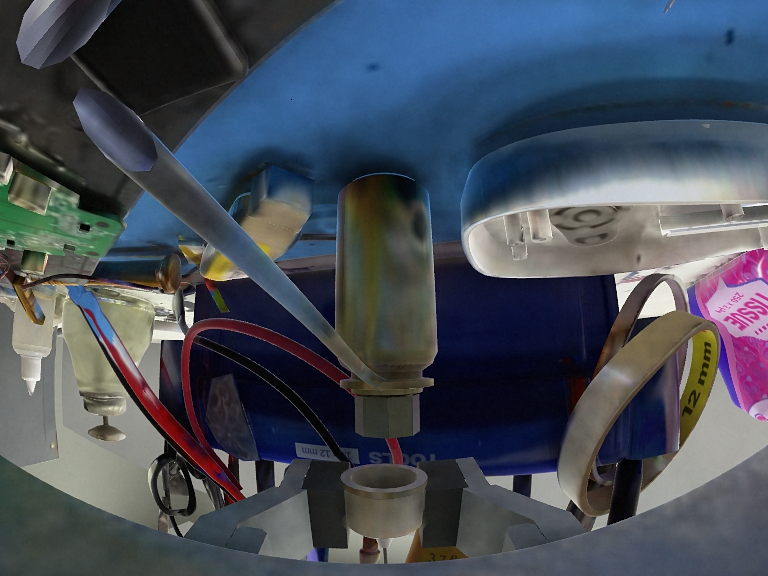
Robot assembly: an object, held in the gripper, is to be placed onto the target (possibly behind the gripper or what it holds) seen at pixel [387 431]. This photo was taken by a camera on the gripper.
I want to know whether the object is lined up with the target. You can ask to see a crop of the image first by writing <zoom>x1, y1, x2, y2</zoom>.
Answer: <zoom>300, 386, 490, 576</zoom>
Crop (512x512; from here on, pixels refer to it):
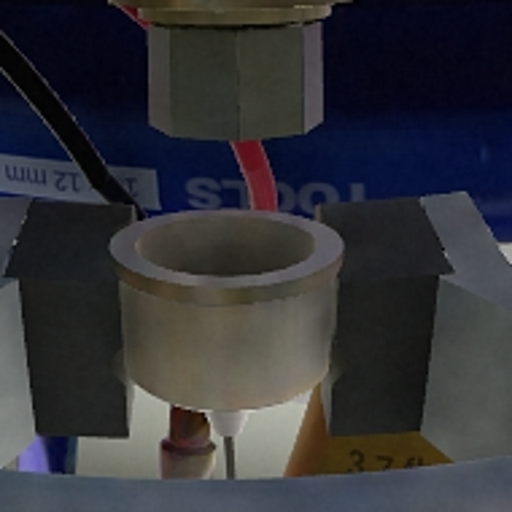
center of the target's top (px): (236, 123)
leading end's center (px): (226, 243)
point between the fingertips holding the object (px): (225, 257)
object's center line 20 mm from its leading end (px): (227, 436)
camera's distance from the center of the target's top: 7.6 cm
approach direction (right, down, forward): [-0.02, -0.97, 0.22]
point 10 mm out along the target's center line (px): (238, 239)
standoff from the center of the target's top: 1.13 cm
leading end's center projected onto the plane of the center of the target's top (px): (224, 117)
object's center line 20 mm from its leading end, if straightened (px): (230, 440)
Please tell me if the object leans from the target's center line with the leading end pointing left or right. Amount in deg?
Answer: right, 1°
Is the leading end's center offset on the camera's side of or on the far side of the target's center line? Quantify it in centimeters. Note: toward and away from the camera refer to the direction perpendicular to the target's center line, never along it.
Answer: far side, 0.30 cm
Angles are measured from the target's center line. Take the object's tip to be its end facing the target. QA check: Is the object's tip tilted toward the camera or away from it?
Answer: The tip is tilted 2° toward the camera.
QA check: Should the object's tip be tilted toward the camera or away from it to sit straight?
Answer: The tip should be tilted 2° away from the camera.
